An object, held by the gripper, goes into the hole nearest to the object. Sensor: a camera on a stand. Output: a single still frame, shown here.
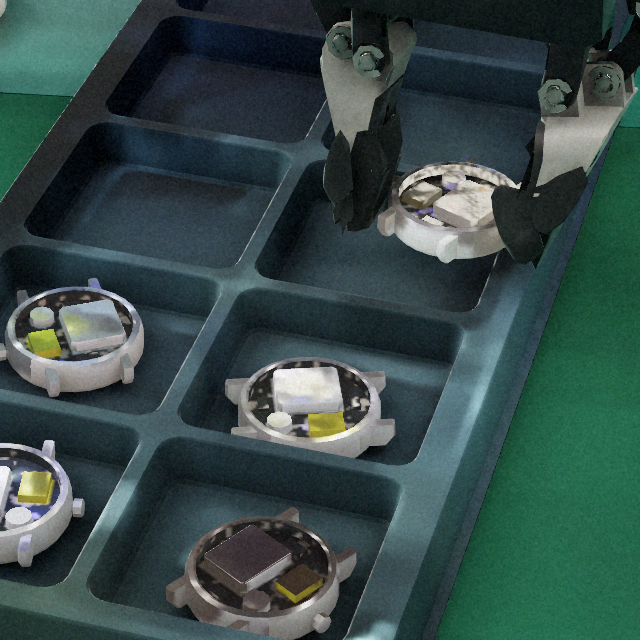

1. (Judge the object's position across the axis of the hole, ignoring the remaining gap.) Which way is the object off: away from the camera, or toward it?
toward

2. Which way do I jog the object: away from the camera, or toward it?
away

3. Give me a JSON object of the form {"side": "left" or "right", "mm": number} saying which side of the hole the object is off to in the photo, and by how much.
{"side": "right", "mm": 18}

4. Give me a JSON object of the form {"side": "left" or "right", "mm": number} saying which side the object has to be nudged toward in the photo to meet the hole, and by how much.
{"side": "left", "mm": 18}
